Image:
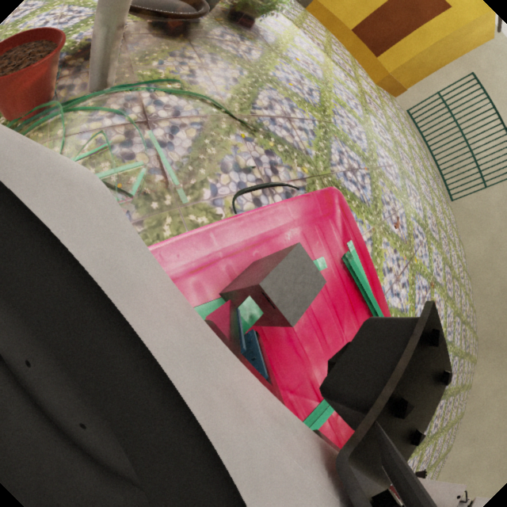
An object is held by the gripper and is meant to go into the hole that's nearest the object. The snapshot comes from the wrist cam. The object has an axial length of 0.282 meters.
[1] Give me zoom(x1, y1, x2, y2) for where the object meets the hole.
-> zoom(220, 250, 320, 350)
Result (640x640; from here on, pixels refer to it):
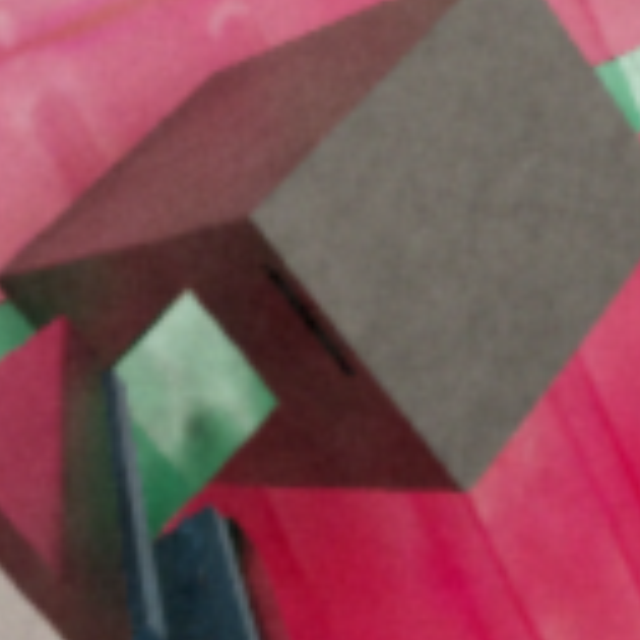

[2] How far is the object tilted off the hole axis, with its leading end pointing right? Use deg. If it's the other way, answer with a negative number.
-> -1

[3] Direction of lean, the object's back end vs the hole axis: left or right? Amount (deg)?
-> 1° right

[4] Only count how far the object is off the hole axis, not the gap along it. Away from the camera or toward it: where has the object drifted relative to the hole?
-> Toward it

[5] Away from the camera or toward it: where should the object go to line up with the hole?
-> Away from it
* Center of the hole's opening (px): (308, 319)
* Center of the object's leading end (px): (231, 347)
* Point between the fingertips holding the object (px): (86, 496)
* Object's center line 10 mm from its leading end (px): (172, 412)
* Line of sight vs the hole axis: 63°
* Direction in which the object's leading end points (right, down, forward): [0.59, -0.54, 0.60]
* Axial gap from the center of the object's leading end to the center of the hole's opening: 9 mm
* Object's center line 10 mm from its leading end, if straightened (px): (169, 413)
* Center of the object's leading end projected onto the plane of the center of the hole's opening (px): (287, 288)
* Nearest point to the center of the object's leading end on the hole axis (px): (254, 379)
